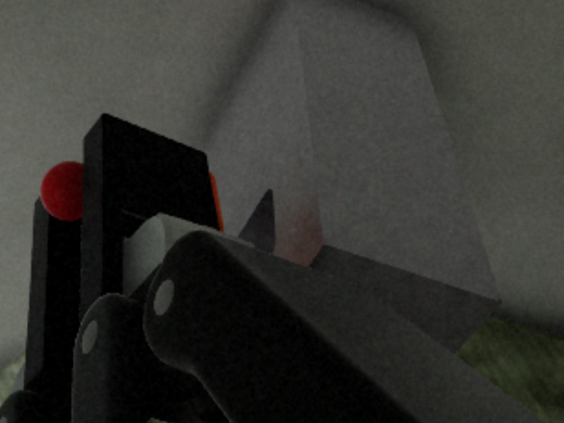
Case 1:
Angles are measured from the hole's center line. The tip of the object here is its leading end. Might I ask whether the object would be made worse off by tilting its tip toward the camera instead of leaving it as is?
No

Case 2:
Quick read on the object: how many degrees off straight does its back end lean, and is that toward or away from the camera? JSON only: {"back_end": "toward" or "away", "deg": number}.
{"back_end": "toward", "deg": 14}

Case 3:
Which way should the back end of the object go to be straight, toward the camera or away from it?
Away from the camera, by 14°.

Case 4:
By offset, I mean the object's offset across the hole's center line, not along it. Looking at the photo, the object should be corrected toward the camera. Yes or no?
No

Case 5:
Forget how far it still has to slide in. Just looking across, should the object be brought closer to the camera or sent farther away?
farther away
